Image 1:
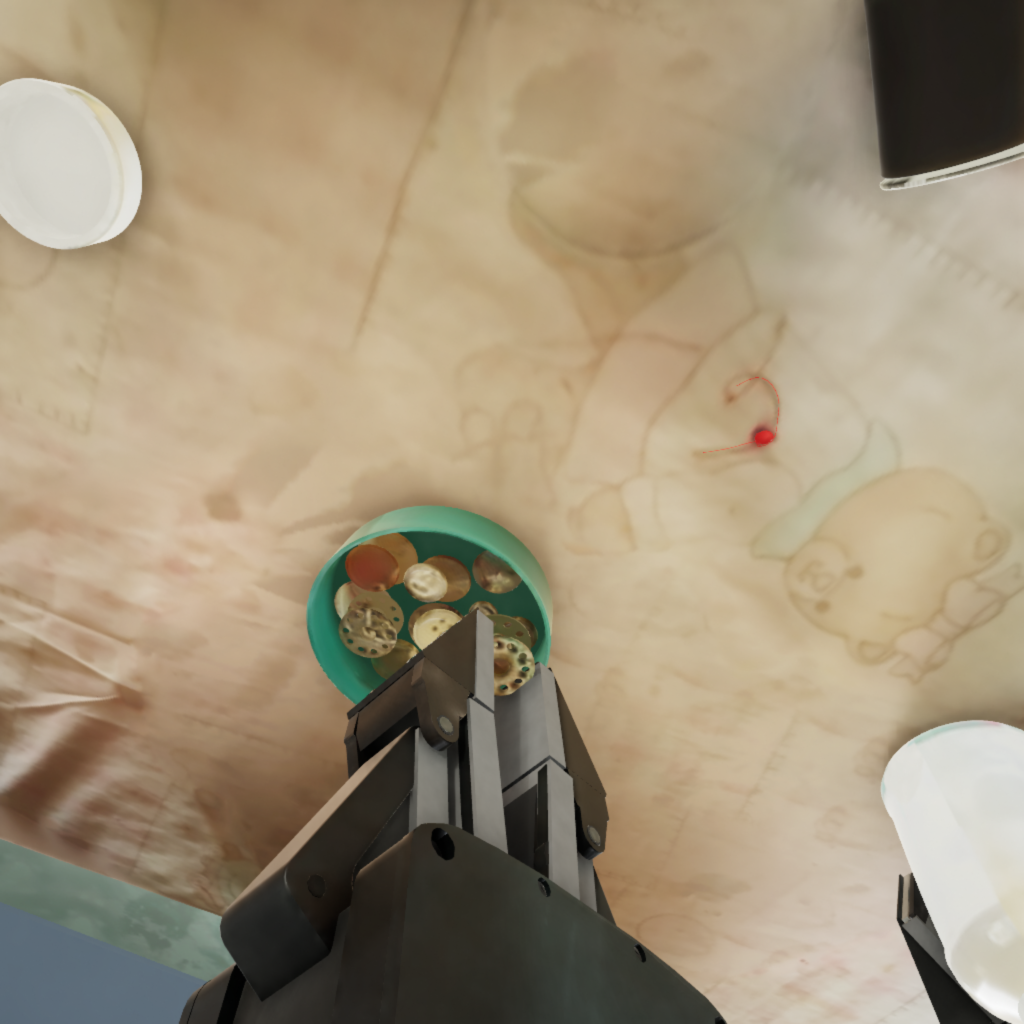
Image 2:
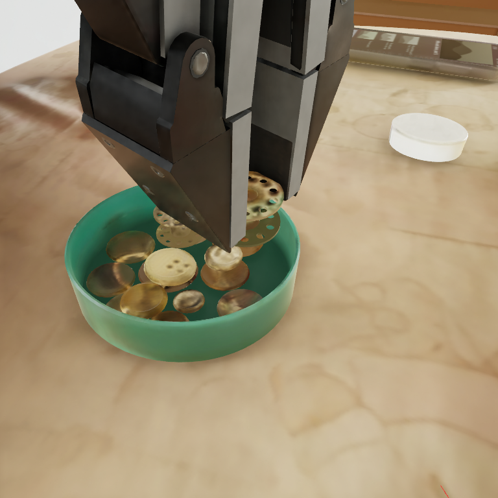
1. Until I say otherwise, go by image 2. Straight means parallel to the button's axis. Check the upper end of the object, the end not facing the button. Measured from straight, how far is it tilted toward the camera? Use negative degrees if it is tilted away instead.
8°
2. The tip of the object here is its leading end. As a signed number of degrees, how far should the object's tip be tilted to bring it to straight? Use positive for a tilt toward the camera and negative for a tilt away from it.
+8°
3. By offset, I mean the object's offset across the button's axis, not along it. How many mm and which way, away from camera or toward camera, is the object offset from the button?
4.7 mm toward the camera.
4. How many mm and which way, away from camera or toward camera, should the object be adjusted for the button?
4.7 mm away from the camera.
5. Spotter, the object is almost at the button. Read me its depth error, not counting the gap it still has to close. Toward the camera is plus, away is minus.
+4.7 mm
